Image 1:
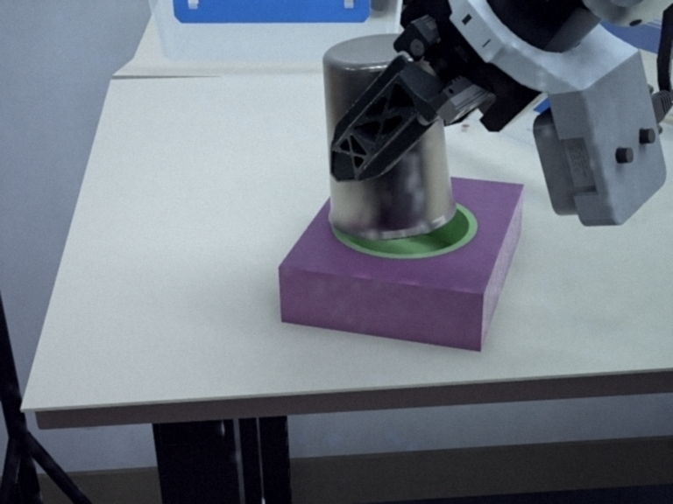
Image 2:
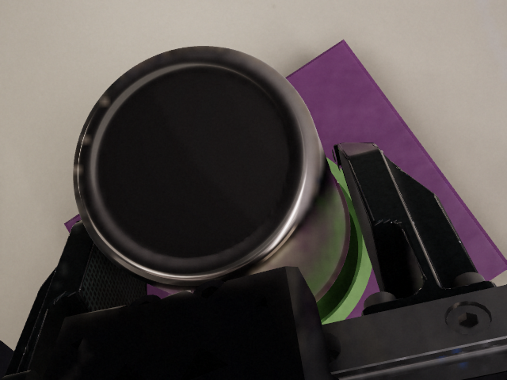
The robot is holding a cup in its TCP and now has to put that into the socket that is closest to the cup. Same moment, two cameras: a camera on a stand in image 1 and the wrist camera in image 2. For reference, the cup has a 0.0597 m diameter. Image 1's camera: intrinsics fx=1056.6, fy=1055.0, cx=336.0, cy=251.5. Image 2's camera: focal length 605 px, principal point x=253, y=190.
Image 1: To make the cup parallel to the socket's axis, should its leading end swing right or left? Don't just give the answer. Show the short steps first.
Leading end at x=392, y=211
50 mm back along its center line: x=383, y=110
If it were straight, that would be at x=392, y=110
The difference has a component of 9.5 px left
At about 2.25 px/mm, that's 9.5 / 2.25 = 4.2 mm
Its back end leans asin(4.2 / 50) = 5° that way, so its leading end points right
So: Left
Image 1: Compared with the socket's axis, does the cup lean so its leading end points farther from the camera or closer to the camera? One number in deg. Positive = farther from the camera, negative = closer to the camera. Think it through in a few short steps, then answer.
If it were straight, the cup would be seen about 64° from end-on
It's seen about 65° from end-on
Its back end leans 65 - 64 = 1° farther from the camera, so its leading end points closer to the camera
So: -1
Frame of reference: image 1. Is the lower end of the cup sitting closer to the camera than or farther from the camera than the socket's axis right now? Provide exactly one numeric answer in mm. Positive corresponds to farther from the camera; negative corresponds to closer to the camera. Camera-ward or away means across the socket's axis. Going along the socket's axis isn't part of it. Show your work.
Leading end at x=392, y=211, socket at x=404, y=223
Gap along the axis ≈ 5.9 mm
Pushed straight in, it lands at x=392, y=222
Its miss has a component of 0.7 px farther from the camera
Scale that way ≈ 0.96 px/mm
Offset = 0.7 / 0.96 = 0.7 mm
So: 0.7
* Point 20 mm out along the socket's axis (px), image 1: x=404, y=184
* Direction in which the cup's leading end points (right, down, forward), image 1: [0.11, 0.89, 0.45]
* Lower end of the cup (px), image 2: x=253, y=228
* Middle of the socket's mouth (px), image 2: x=266, y=243
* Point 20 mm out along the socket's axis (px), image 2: x=260, y=238
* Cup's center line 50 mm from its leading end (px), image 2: x=220, y=192
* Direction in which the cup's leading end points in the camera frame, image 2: [0.16, 0.23, 0.96]
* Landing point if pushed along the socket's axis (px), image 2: x=255, y=230
